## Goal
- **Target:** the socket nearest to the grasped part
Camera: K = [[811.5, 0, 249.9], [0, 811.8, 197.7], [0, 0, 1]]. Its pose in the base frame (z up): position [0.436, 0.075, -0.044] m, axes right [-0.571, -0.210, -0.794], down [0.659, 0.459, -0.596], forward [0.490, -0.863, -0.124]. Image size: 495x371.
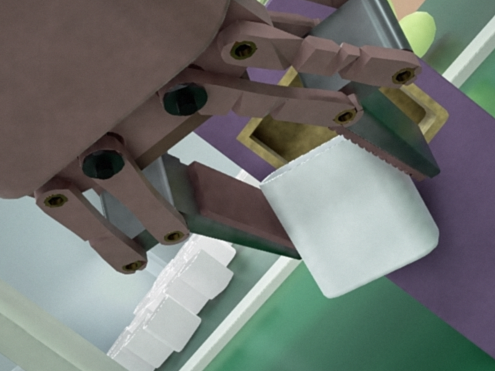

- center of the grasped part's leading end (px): (356,198)
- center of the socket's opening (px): (344,125)
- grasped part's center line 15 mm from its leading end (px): (350,209)
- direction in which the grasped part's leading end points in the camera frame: [0.26, -0.24, 0.94]
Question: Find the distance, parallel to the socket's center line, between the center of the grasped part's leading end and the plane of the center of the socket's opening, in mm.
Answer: Unclear when looking along the axis: roughly 0 to 28 mm. A look from the side would help.
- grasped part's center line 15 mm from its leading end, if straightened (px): (362,206)
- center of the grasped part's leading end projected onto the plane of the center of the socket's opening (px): (352,193)
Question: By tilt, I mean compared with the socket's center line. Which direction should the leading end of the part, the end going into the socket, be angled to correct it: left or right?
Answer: left
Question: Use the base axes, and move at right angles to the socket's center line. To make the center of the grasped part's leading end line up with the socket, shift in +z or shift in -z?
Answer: +z
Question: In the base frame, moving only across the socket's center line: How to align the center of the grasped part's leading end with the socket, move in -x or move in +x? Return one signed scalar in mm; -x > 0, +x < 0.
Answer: 16.3
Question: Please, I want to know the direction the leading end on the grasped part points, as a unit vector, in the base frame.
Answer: [0.15, -0.97, -0.17]
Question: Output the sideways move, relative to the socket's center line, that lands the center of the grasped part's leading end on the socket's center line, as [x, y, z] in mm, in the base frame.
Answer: [-16.3, -6.3, 17.8]
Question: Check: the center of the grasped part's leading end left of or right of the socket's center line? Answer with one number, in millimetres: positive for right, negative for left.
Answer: 3.5
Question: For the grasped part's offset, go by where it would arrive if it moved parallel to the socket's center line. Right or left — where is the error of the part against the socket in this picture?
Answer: Right
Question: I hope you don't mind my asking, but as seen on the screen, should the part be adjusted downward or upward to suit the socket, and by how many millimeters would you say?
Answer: Upward, 24.7 mm
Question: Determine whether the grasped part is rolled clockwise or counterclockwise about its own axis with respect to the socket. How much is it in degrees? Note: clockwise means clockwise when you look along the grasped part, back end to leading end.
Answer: 22° clockwise
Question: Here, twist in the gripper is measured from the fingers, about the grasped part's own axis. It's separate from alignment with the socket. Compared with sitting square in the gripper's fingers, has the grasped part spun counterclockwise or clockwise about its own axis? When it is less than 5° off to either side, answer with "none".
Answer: clockwise
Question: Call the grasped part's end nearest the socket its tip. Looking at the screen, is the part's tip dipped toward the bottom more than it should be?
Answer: No
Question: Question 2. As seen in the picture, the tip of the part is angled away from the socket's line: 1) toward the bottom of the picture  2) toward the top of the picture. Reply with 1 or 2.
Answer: 2
